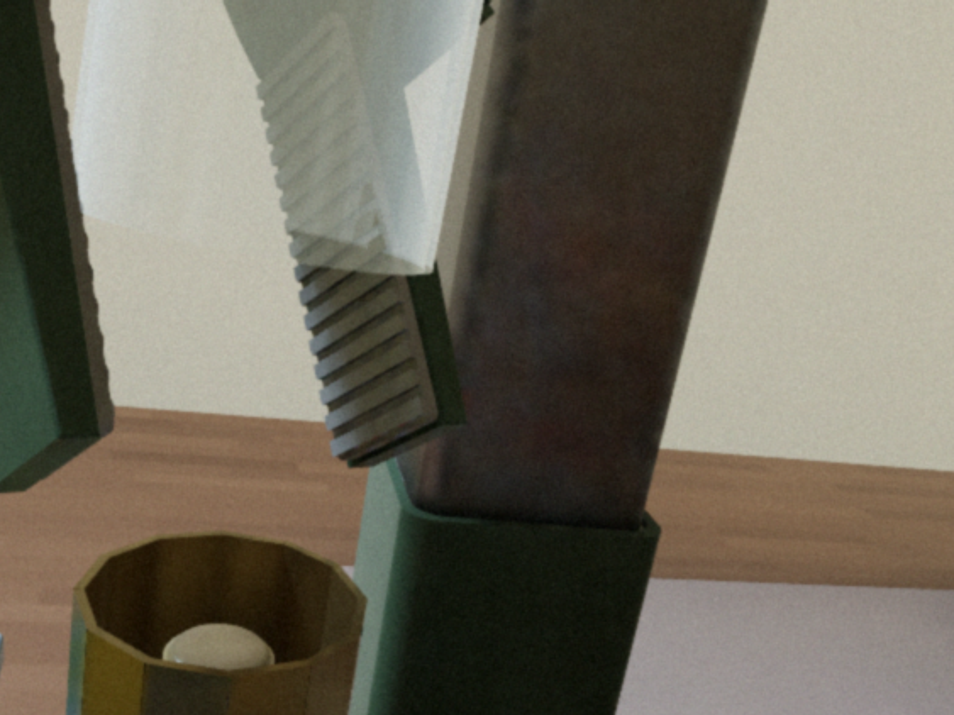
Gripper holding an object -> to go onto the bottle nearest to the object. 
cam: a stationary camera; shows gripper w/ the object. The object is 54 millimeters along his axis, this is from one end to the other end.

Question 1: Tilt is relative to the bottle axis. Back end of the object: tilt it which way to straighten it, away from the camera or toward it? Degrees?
Toward the camera, 3.8°

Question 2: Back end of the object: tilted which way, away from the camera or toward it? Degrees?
Away from the camera, 3.8°

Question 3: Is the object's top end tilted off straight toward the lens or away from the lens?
Away from the lens, 3.8 degrees.

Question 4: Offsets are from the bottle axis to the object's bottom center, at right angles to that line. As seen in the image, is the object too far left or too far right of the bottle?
Too far left

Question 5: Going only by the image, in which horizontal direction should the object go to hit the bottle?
Rightward

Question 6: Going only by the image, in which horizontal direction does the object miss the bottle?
Leftward

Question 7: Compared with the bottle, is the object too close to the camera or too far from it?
Too far

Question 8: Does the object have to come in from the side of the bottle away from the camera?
Yes

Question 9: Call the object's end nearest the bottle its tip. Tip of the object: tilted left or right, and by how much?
Left by 2.9°

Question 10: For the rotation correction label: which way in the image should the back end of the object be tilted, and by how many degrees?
Left, 2.9°
